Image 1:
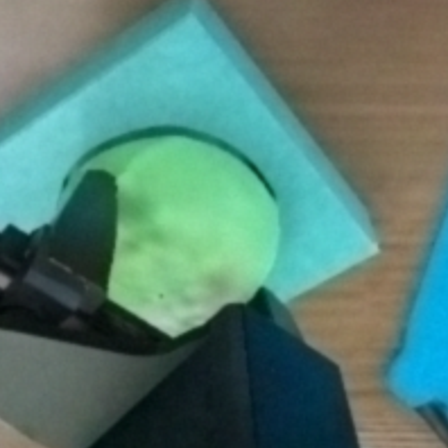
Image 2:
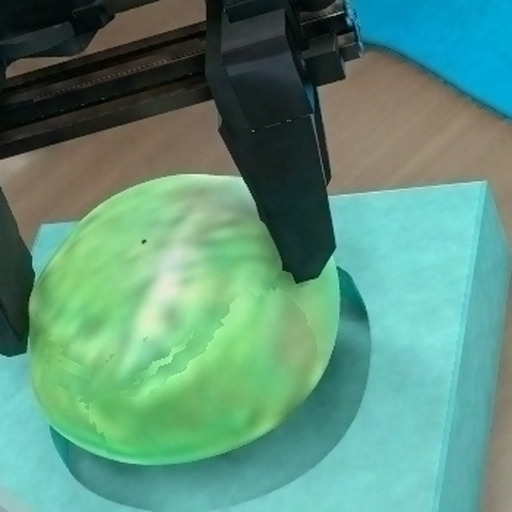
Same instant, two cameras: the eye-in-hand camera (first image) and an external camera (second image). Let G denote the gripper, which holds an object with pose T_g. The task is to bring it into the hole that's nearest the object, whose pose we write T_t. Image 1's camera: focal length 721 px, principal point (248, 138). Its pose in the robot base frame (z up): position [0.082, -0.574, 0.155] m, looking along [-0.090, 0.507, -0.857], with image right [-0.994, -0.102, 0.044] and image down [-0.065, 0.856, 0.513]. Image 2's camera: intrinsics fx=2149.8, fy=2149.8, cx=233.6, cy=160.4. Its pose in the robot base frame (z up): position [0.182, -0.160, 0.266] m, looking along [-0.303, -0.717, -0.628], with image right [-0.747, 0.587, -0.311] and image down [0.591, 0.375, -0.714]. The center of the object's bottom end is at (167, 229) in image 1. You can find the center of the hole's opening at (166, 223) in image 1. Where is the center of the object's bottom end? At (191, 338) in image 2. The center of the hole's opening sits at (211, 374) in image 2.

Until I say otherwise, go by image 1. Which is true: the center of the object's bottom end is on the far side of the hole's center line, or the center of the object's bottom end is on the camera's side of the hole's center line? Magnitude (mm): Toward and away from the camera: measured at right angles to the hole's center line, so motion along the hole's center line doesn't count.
4 mm to the camera's side

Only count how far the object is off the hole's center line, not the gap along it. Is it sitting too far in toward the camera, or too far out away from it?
Too far in toward the camera
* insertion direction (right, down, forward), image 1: [-0.04, -0.51, 0.86]
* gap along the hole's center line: 7 mm
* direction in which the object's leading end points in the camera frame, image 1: [-0.02, -0.51, 0.86]
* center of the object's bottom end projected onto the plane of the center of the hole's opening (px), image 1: (168, 214)
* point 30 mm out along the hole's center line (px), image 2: (159, 266)
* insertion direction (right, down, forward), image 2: [0.31, 0.71, 0.63]

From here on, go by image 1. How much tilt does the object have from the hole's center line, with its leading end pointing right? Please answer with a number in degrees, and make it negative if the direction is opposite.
+1

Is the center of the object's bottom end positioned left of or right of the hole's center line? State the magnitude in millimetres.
1 mm right
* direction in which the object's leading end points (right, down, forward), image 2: [0.33, 0.70, 0.63]

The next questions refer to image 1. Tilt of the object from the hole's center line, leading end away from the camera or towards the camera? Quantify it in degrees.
0°
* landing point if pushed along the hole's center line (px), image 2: (203, 363)
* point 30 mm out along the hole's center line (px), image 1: (159, 293)
